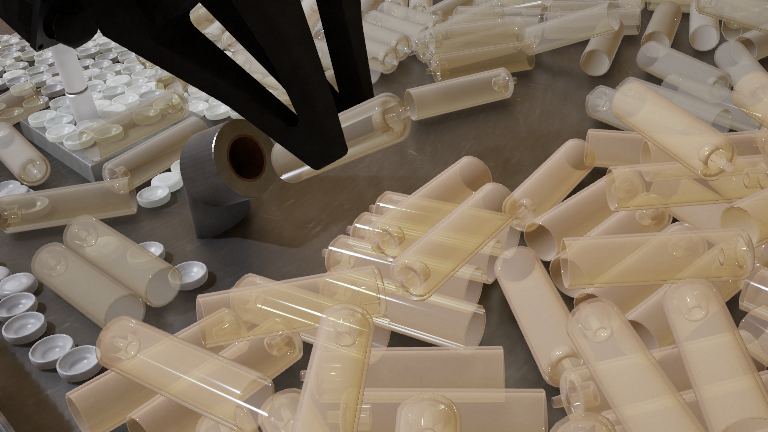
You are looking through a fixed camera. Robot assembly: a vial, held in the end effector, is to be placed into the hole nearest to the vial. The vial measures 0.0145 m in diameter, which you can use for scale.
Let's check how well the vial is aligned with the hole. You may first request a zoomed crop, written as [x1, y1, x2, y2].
[180, 10, 460, 290]
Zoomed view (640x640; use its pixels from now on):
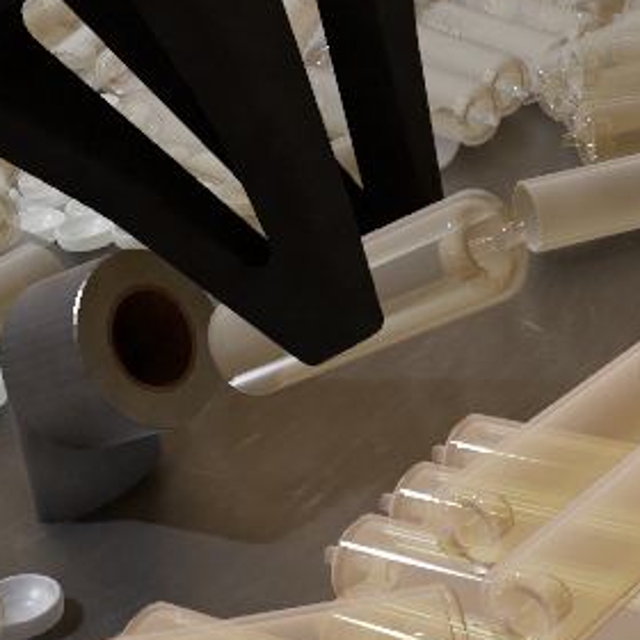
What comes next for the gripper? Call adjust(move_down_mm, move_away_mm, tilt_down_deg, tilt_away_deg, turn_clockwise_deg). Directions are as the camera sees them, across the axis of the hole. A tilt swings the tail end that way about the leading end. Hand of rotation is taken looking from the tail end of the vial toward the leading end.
adjust(-5.3, 5.4, 4, 1, 0)
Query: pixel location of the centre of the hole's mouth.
(152, 338)
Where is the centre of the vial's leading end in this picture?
(248, 346)
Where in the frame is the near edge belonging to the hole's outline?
(114, 349)
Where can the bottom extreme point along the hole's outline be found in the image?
(168, 385)
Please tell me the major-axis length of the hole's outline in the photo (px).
99 px
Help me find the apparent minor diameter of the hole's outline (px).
77 px
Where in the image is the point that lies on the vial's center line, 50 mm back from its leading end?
(496, 240)
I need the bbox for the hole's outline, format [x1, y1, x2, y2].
[112, 289, 191, 387]
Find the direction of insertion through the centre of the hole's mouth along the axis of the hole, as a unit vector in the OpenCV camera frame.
[-0.72, 0.15, 0.67]
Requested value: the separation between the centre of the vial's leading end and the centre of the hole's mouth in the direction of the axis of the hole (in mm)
25.8 mm
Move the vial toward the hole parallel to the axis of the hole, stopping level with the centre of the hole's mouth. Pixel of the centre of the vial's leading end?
(137, 380)
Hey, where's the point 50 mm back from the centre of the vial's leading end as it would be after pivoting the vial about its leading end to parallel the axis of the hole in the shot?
(510, 266)
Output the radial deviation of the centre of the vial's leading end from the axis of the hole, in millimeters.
7.5 mm
